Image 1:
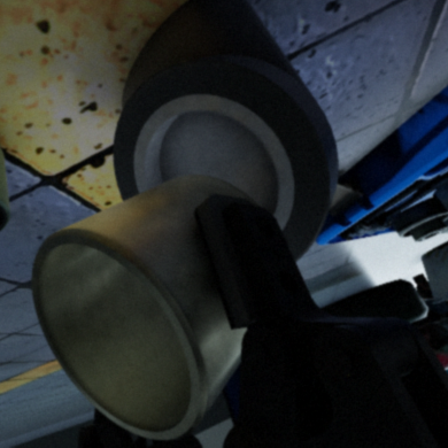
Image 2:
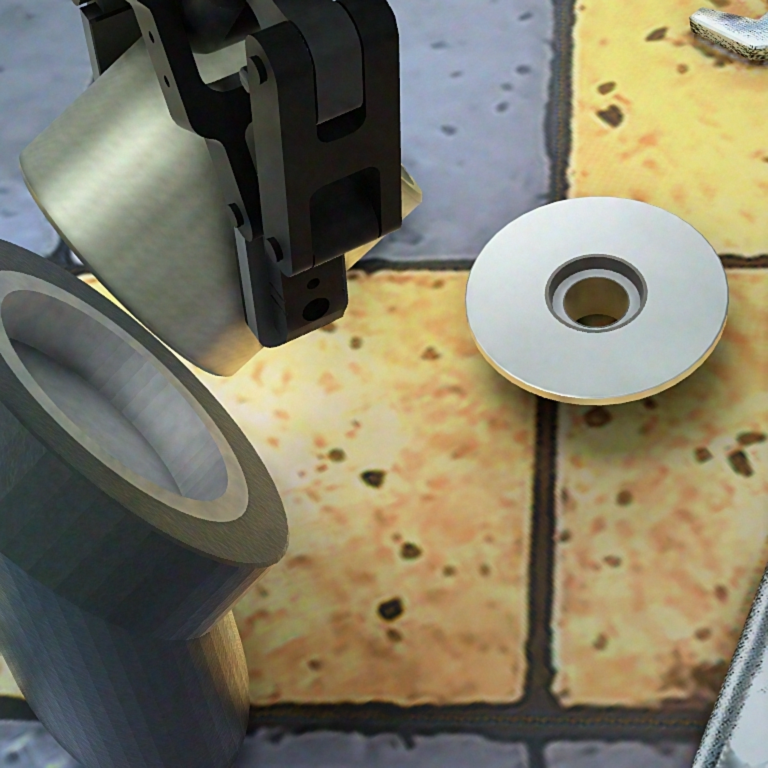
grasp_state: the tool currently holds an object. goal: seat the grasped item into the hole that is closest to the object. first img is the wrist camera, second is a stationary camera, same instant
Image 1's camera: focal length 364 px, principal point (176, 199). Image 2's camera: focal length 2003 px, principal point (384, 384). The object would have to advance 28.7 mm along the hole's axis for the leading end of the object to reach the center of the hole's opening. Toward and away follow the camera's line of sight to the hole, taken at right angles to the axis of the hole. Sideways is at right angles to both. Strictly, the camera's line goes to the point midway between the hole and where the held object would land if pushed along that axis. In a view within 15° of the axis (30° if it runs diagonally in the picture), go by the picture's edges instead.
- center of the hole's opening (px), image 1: (205, 183)
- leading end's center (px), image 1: (207, 253)
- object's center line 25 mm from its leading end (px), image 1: (173, 281)
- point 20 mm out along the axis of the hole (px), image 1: (186, 199)
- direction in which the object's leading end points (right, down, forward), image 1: [0.57, -0.31, 0.76]
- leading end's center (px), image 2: (125, 266)
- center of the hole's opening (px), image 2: (117, 393)
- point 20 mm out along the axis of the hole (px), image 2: (172, 334)
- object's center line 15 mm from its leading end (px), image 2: (173, 222)
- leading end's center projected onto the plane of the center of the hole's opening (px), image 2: (45, 355)
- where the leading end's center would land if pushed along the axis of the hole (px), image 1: (232, 223)
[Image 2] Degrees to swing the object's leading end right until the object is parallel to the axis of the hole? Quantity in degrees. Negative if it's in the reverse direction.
4
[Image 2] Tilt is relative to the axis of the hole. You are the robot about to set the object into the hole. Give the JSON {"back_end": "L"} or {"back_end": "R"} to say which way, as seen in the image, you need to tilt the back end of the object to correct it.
{"back_end": "L"}
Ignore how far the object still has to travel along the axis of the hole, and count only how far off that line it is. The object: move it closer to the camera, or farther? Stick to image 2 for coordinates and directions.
Farther
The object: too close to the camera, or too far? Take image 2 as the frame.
Too close
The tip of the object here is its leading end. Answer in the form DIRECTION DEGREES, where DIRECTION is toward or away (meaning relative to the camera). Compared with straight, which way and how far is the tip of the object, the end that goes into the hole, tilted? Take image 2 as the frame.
toward 6
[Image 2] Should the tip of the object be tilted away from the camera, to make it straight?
Yes
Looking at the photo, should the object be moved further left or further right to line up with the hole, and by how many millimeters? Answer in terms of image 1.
Further left, 22 mm
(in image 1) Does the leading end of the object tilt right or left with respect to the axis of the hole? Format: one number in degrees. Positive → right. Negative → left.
7
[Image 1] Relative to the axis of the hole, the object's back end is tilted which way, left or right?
left
